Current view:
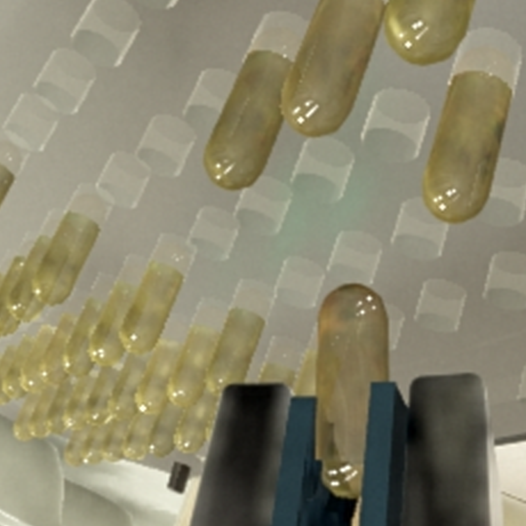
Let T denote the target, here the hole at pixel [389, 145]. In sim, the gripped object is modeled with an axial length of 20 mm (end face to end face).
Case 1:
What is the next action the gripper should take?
Swing the gripped object's rear end 15° left and 3° away from the camera, pivoting on its leading end. Move the gripped object 1 mm left and 8 mm away from the camera. Then guide it straight in.
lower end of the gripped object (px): (353, 286)
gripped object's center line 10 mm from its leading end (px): (353, 390)
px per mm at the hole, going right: 9.3
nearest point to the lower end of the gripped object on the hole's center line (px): (334, 317)
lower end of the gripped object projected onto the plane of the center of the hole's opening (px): (410, 104)
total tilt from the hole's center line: 16°
